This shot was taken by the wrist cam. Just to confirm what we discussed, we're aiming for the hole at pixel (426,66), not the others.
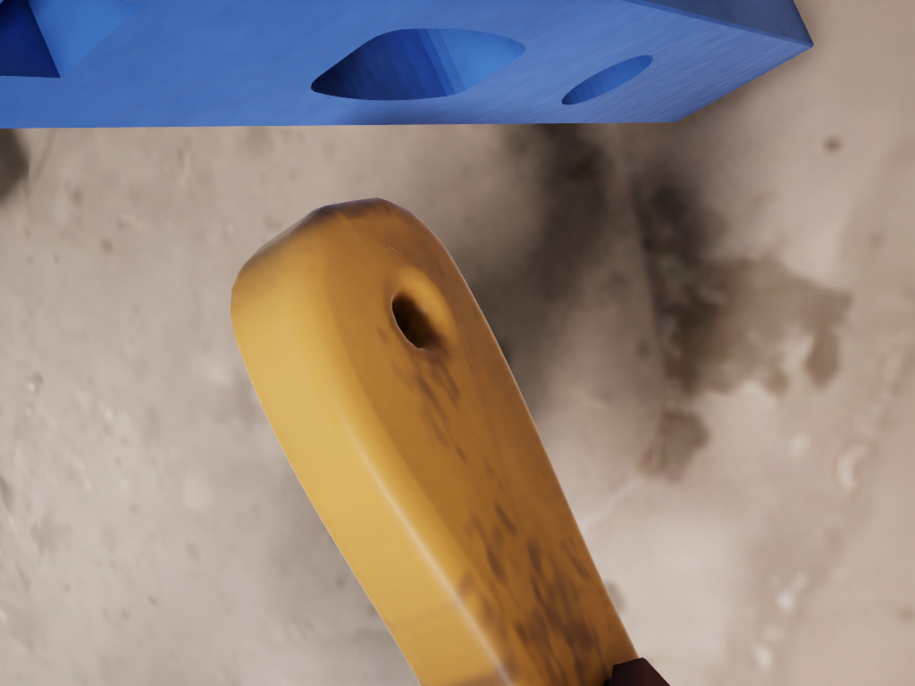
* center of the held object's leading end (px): [315, 222]
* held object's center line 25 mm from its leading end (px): [402, 399]
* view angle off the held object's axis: 78.2 degrees
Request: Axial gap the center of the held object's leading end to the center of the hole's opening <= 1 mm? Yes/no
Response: no
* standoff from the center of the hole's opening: 14.4 mm
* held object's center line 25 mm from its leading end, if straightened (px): [394, 403]
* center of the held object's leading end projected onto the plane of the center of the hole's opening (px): [270, 120]
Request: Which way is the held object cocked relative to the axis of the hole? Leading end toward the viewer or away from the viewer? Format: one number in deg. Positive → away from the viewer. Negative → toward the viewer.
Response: -0.4
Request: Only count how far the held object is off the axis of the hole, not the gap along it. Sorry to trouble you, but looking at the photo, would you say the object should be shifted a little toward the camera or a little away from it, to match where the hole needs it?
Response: away
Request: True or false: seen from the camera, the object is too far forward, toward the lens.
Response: True
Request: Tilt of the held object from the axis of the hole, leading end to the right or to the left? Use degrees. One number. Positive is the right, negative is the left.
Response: -2.6
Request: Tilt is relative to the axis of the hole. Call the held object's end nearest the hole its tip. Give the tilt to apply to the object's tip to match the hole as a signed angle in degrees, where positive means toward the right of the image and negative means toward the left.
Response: +2.6°
